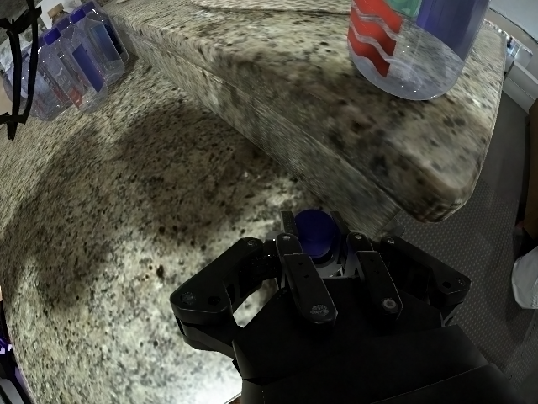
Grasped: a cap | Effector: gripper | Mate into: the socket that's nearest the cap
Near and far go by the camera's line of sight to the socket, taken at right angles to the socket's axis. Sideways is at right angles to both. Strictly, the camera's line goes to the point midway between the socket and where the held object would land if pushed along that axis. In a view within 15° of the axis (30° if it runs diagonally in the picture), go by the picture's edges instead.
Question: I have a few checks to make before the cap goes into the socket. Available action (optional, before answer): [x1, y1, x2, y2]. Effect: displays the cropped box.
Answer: [240, 200, 340, 300]
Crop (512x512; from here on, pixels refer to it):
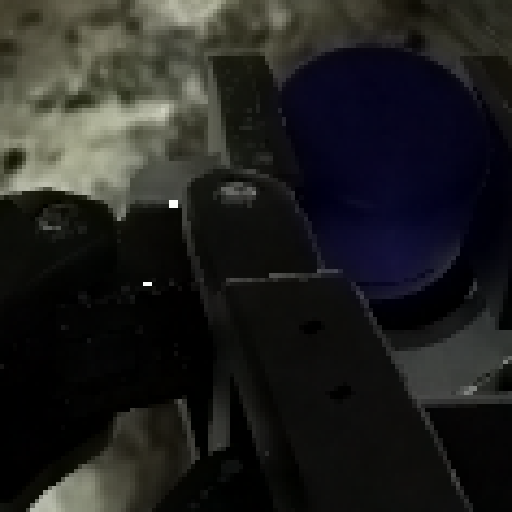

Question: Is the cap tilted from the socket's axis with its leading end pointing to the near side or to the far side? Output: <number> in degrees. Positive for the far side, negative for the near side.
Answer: -19

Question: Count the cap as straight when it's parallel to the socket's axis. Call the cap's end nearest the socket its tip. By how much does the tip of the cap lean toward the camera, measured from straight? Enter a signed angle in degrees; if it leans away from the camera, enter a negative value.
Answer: 19°

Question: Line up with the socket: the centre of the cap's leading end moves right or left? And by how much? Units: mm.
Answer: 5.4 mm right

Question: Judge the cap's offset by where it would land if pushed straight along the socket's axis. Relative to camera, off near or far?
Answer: Near

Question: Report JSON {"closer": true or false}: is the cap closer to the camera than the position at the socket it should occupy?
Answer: {"closer": true}
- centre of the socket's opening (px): (393, 232)
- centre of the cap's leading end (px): (361, 211)
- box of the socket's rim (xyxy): [293, 139, 490, 330]
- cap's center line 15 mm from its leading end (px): (377, 143)
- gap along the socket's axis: 17.8 mm
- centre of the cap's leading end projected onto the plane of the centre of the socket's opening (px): (351, 244)
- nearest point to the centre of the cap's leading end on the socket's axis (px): (407, 198)
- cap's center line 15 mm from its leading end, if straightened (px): (371, 177)
